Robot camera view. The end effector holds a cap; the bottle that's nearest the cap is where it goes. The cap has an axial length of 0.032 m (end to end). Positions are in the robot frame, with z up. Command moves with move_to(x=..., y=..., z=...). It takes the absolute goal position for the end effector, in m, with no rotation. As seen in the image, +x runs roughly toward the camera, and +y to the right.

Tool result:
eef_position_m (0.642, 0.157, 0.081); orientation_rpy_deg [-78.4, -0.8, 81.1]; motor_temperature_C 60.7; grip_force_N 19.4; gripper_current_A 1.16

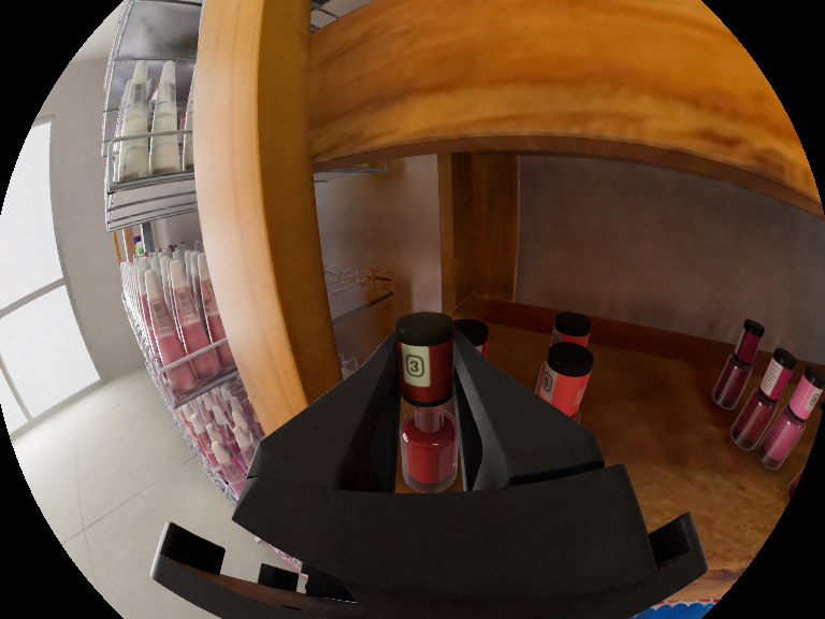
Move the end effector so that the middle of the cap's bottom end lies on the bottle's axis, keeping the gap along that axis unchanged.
move_to(x=0.640, y=0.158, z=0.081)
